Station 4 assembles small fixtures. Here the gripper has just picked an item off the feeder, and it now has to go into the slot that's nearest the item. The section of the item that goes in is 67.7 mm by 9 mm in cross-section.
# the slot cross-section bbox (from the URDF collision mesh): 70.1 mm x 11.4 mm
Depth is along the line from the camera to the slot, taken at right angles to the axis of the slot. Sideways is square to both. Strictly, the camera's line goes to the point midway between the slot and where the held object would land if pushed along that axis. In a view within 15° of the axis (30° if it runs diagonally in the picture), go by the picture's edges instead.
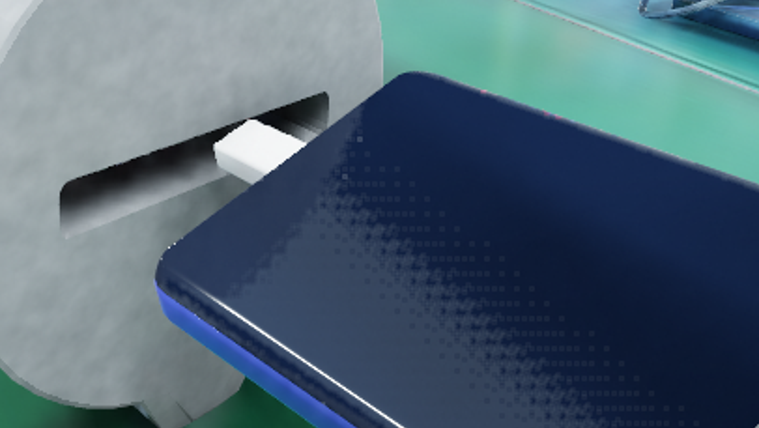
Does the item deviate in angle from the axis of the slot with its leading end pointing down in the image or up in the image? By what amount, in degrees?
0.6° down
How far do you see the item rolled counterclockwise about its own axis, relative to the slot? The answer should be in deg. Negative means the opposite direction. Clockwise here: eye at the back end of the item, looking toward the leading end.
15.2
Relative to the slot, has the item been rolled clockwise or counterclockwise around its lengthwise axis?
counterclockwise
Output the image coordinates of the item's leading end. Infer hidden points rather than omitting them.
(233, 141)
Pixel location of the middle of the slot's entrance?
(211, 156)
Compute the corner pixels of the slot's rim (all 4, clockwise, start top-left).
(58, 184), (330, 89), (326, 135), (60, 241)
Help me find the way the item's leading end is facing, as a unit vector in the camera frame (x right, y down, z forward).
[-0.71, -0.26, 0.66]
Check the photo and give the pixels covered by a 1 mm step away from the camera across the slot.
3.3
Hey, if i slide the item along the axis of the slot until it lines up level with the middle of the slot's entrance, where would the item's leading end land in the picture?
(217, 133)
